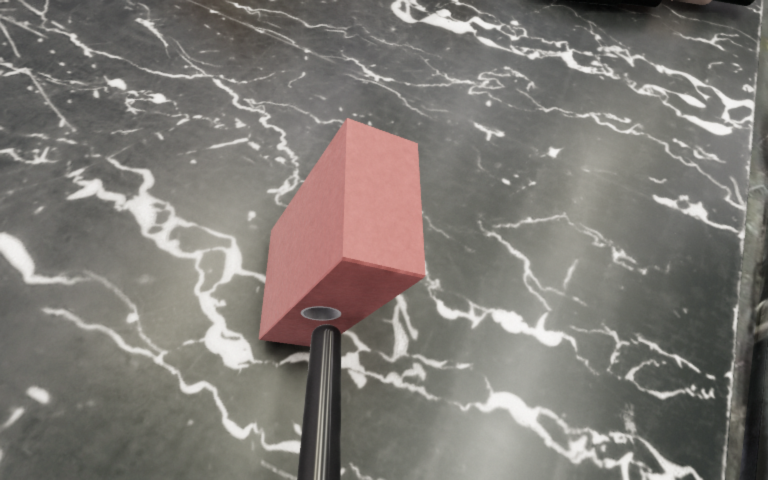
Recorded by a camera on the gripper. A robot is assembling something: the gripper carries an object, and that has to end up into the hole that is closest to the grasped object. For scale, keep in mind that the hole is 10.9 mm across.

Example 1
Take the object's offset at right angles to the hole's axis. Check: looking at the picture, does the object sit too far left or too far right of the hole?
Too far right

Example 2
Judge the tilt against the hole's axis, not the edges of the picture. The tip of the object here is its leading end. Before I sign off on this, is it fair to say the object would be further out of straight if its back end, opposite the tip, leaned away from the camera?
No

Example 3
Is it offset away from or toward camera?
Toward
